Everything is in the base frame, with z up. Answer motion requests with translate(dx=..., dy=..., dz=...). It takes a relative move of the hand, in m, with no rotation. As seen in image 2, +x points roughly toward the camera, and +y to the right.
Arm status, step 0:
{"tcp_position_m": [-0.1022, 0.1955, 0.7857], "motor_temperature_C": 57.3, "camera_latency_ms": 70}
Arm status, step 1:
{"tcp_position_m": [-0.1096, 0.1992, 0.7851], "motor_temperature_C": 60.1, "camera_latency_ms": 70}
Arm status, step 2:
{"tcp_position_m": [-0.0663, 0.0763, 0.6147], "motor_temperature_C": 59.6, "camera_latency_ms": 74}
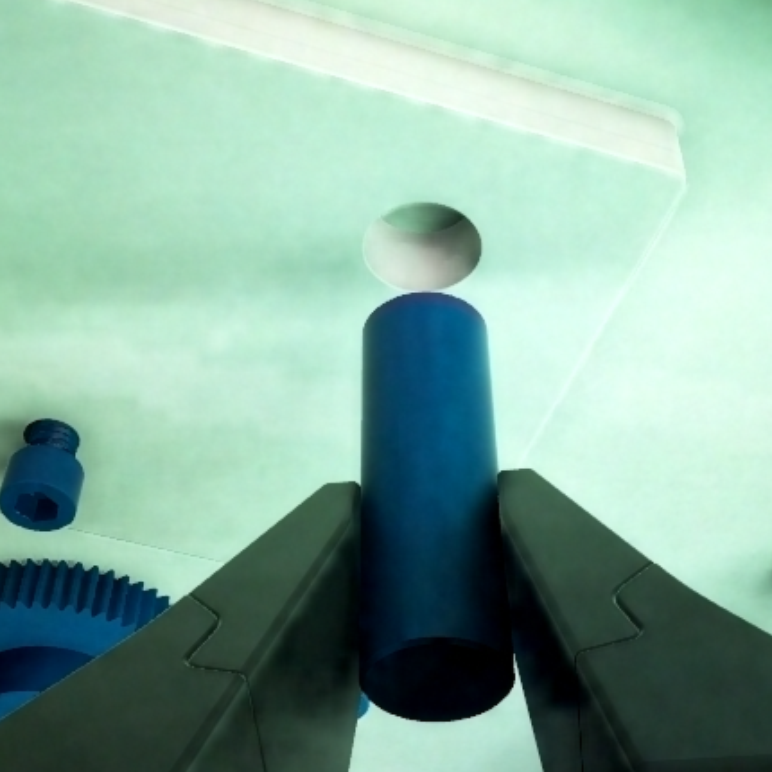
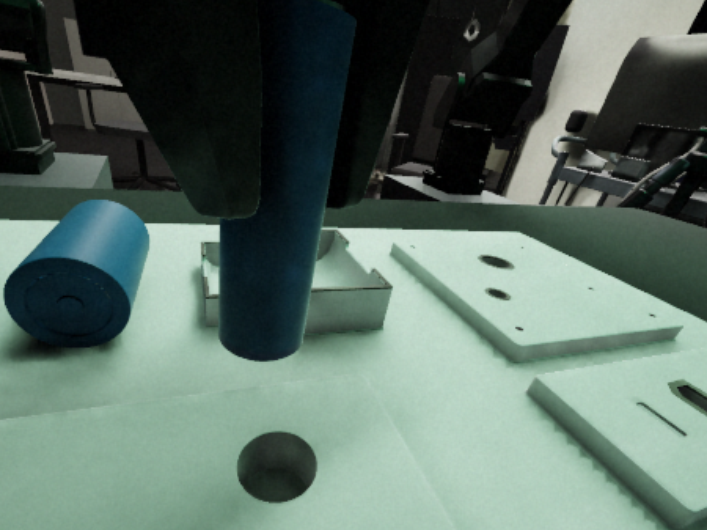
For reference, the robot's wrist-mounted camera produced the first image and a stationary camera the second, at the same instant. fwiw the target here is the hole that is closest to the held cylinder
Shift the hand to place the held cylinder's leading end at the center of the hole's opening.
translate(dx=0.0081, dy=0.0049, dz=-0.0274)
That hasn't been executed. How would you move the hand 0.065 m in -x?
translate(dx=-0.0650, dy=0.0000, dz=0.0000)
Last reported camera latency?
74 ms
